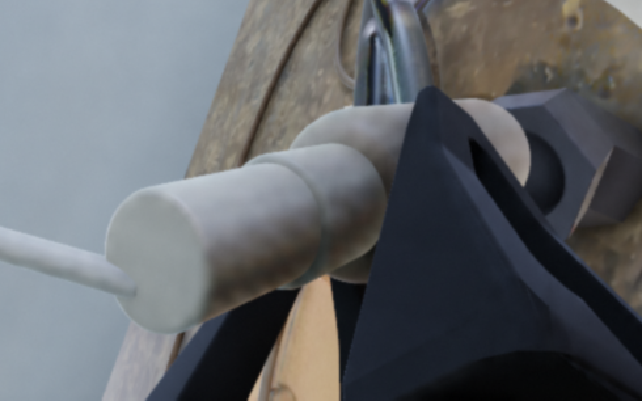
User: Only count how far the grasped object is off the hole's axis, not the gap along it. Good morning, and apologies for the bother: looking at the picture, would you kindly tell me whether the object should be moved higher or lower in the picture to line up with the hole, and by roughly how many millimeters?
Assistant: Lower, by 17.3 mm

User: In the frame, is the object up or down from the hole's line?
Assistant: It's up from the line in the frame.

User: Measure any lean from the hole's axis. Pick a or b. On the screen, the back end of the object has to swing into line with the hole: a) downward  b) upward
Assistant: a

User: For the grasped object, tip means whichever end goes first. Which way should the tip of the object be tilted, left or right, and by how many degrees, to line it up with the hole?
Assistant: Right, 2 degrees

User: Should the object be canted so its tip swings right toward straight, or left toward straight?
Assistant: Right

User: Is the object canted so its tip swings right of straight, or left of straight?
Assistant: Left
